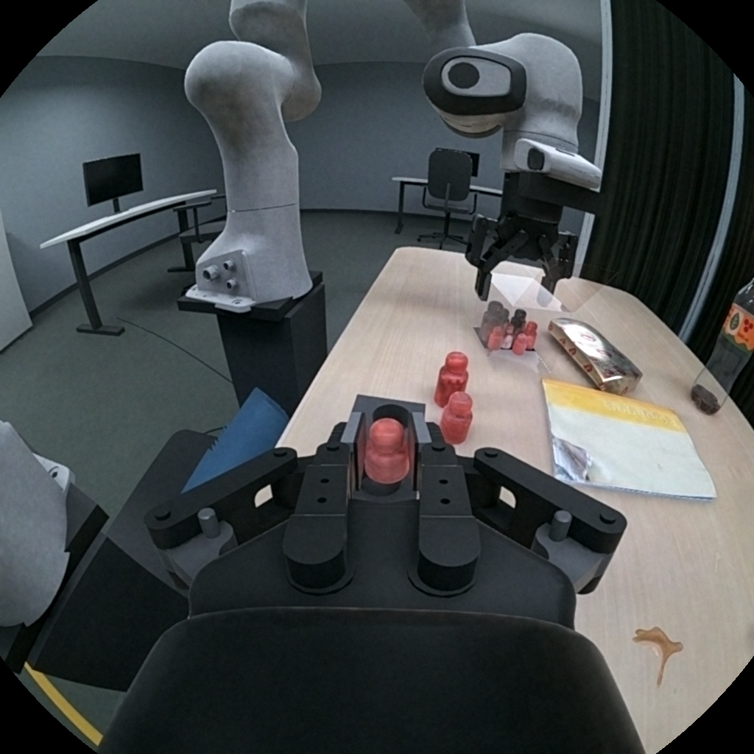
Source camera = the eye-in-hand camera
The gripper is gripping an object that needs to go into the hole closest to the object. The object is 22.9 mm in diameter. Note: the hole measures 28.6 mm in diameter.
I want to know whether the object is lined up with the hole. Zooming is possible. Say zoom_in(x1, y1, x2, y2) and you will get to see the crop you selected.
zoom_in(280, 400, 460, 580)
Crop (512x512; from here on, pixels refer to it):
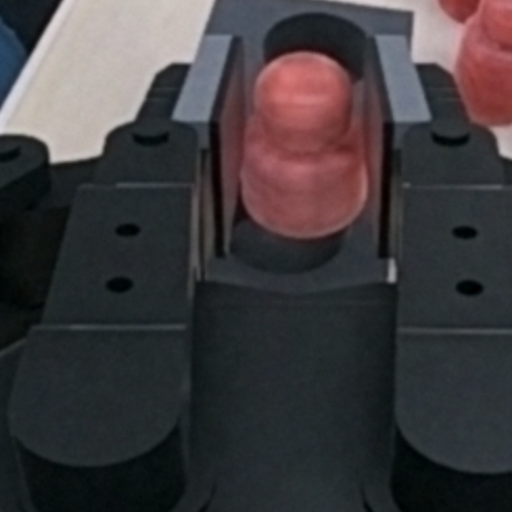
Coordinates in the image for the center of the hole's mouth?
(283, 218)
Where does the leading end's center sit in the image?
(304, 192)
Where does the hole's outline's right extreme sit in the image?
(351, 223)
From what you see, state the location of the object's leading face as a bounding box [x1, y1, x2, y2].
[242, 148, 365, 239]
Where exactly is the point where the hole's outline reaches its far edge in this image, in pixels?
(289, 166)
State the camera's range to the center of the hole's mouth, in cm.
19.7 cm
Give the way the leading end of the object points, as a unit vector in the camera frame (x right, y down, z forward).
[0.02, 0.84, 0.54]
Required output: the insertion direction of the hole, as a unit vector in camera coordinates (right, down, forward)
[-0.04, 0.80, 0.60]
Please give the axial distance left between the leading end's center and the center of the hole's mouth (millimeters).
23
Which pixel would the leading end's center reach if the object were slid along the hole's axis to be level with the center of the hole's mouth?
(296, 260)
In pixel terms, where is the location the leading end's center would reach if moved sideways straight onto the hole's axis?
(289, 147)
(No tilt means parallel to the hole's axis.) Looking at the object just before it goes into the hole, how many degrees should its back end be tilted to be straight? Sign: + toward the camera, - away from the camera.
+4°
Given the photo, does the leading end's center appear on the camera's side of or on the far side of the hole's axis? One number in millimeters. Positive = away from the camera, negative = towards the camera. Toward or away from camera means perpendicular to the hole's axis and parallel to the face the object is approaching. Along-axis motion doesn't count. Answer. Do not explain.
-10
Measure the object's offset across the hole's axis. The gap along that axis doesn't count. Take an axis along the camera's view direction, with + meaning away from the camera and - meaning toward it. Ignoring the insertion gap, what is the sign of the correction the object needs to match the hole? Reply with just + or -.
+
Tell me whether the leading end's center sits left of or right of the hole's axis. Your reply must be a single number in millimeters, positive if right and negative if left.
3
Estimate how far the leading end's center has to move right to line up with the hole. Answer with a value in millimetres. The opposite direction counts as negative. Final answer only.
-3
